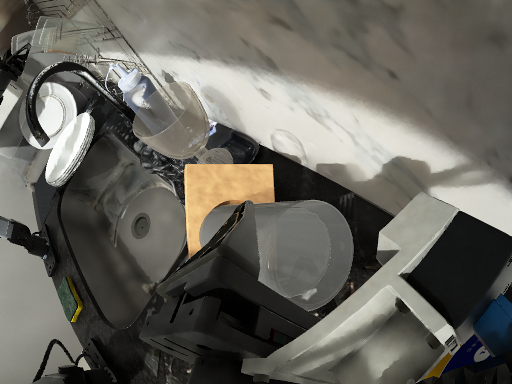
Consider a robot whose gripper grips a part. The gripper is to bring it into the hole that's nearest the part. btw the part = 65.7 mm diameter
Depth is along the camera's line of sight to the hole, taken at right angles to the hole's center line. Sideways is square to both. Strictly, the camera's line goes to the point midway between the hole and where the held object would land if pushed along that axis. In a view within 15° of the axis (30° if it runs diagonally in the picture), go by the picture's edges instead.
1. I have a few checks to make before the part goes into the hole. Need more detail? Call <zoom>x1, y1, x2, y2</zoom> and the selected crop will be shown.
<zoom>150, 100, 360, 310</zoom>
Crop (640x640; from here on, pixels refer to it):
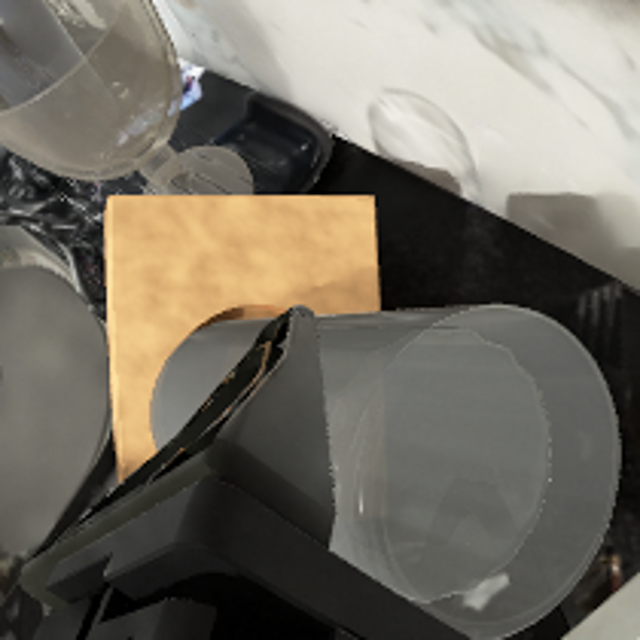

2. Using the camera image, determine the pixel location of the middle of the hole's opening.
(259, 403)

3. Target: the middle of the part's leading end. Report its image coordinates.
(241, 412)

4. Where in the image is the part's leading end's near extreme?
(159, 371)

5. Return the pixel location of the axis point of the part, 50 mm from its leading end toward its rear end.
(297, 428)

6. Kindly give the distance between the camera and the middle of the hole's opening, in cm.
25.4 cm

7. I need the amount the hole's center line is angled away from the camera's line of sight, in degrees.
16°

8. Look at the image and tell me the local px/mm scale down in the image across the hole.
2.8

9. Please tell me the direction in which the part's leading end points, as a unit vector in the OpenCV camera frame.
[-0.43, 0.08, 0.90]

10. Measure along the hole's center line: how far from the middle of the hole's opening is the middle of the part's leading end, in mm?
Can't tell exactly from this far: roughly 0 to 11 mm. A closer look would settle it.

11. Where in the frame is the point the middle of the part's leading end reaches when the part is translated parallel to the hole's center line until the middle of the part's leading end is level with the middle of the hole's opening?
(238, 411)

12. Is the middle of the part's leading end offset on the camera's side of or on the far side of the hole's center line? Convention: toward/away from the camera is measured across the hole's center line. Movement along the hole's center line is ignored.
camera's side

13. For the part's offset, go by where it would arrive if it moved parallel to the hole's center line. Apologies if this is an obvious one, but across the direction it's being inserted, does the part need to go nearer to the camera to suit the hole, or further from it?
further

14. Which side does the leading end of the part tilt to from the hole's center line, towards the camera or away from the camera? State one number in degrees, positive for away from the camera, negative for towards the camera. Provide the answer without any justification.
-4

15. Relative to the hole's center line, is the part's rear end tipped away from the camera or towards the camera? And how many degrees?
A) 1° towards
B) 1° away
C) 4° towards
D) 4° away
D

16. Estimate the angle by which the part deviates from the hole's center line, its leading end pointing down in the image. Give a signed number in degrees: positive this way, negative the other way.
4

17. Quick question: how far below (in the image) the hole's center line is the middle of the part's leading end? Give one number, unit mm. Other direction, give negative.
5.8

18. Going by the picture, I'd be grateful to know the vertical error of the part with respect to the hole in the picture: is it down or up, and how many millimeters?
Down, 5.8 mm
